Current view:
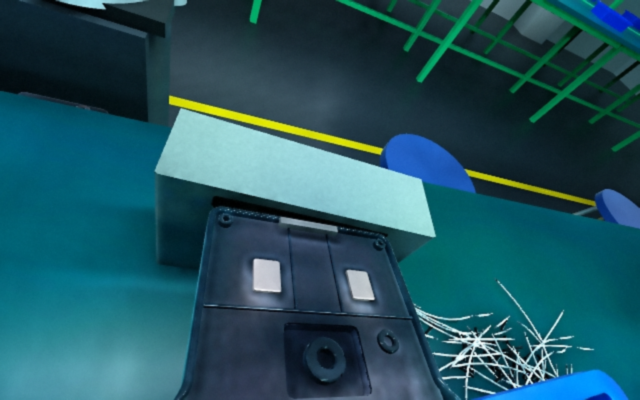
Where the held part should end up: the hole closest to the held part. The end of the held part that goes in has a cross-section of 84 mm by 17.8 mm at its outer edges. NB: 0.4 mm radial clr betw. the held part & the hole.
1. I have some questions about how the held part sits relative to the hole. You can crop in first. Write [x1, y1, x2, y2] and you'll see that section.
[110, 60, 450, 400]
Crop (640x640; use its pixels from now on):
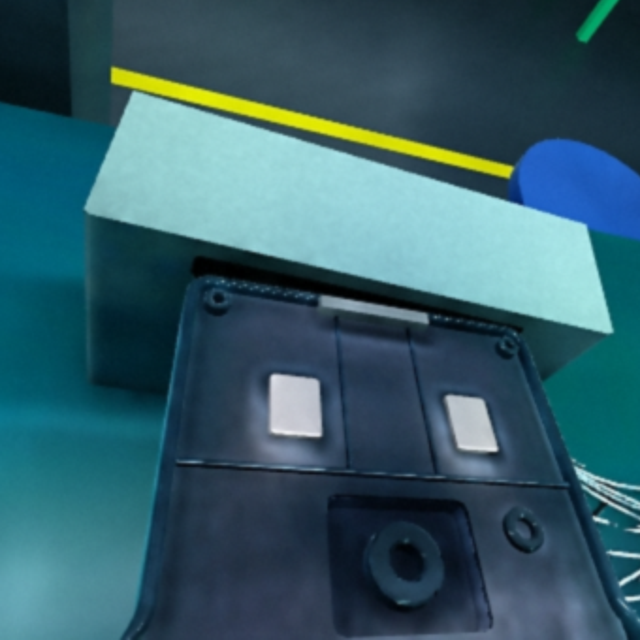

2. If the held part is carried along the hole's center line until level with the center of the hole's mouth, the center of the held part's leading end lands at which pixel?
(362, 309)

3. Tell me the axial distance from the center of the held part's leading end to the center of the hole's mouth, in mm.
4.3 mm

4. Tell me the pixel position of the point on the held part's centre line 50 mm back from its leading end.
(389, 528)

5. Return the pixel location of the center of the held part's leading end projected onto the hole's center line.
(362, 327)

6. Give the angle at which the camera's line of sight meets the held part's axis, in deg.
50°

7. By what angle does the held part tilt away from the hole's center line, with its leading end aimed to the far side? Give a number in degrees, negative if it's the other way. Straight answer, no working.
10

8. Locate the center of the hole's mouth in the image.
(362, 312)

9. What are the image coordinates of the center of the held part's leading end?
(362, 323)
